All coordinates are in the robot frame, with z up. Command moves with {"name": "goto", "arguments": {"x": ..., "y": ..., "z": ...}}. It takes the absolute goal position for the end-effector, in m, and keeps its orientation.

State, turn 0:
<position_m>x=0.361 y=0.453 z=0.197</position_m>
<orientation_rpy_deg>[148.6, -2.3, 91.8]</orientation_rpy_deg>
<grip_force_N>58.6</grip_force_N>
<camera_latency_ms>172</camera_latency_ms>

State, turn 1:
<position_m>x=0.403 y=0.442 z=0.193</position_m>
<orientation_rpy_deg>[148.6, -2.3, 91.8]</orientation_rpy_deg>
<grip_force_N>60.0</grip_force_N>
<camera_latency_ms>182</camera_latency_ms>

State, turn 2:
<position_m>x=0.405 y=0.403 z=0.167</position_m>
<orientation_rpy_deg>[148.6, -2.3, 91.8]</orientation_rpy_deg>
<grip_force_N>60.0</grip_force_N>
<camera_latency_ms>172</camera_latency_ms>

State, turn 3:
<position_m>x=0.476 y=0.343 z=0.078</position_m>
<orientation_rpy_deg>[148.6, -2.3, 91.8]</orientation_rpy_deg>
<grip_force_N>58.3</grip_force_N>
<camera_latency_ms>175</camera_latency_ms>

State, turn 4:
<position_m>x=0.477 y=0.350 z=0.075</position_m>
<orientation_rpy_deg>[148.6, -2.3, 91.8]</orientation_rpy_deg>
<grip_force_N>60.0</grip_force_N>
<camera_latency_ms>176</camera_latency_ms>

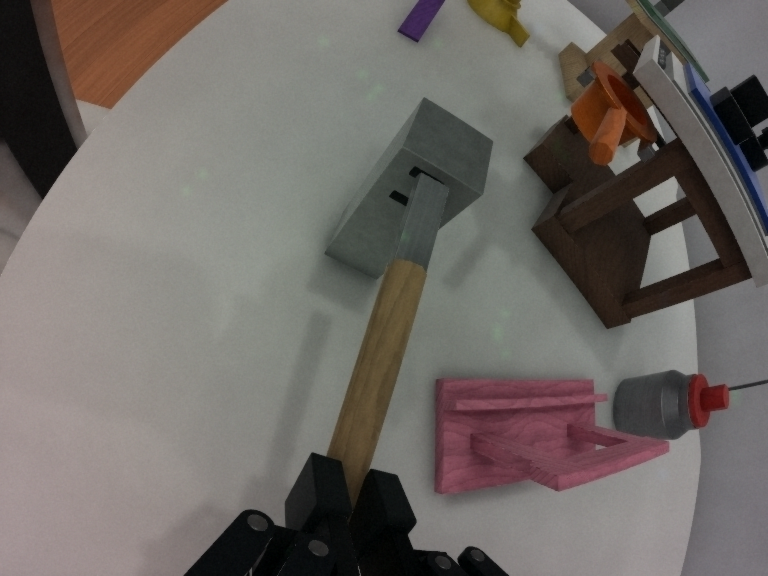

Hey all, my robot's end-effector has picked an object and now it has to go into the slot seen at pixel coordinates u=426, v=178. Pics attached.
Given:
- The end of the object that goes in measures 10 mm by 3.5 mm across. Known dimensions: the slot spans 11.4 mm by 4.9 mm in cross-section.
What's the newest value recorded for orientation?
[148.6, -2.3, 91.8]

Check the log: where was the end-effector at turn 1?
x=0.403 y=0.442 z=0.193

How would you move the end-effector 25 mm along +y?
{"name": "goto", "arguments": {"x": 0.477, "y": 0.375, "z": 0.075}}
